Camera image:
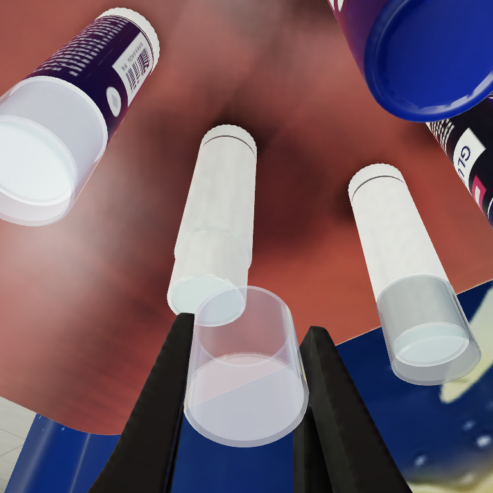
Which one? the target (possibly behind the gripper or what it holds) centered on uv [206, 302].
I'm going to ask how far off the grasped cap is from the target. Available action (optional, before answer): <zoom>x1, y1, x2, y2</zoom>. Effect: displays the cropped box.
<zoom>150, 200, 430, 480</zoom>
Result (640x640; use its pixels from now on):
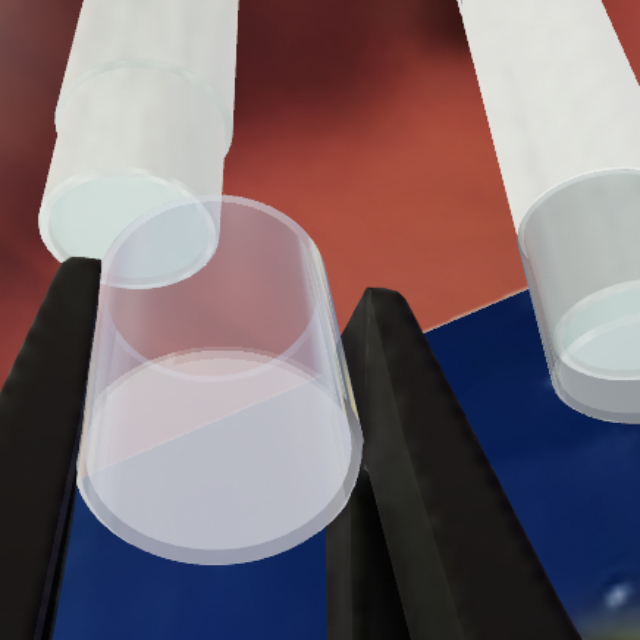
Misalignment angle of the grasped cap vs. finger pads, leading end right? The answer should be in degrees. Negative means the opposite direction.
0
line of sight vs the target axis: 49°
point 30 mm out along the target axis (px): (95, 460)
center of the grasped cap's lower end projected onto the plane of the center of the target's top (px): (217, 201)
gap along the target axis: 13.5 mm
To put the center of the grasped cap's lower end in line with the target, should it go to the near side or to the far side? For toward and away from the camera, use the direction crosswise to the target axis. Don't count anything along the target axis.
far side
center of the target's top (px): (128, 233)
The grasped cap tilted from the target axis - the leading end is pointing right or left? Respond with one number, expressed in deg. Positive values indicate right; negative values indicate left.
-2
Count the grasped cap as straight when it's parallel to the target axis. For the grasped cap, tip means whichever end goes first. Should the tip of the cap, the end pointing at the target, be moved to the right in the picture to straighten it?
Yes
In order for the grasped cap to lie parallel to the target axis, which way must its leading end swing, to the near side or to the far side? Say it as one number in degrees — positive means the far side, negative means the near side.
-16
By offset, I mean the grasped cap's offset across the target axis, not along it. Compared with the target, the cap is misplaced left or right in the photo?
Right
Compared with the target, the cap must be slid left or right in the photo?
Left
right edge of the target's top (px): (219, 242)
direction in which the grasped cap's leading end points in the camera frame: [-0.03, -0.43, 0.90]
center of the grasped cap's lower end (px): (212, 292)
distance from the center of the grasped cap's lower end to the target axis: 12.6 mm
